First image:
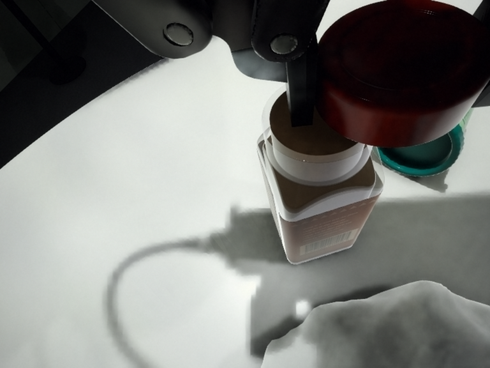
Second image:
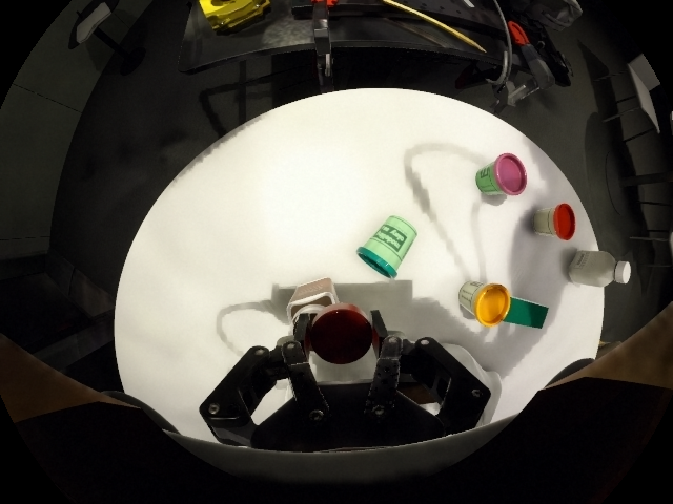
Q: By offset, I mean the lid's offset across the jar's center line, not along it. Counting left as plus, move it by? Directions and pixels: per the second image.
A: 20 mm
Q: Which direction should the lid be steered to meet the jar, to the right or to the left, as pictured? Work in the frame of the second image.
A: It should be steered to the left.
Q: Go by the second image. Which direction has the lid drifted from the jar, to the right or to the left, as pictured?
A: It has drifted to the right.
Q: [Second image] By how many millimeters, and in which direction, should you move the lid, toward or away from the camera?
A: 4 mm away from the camera
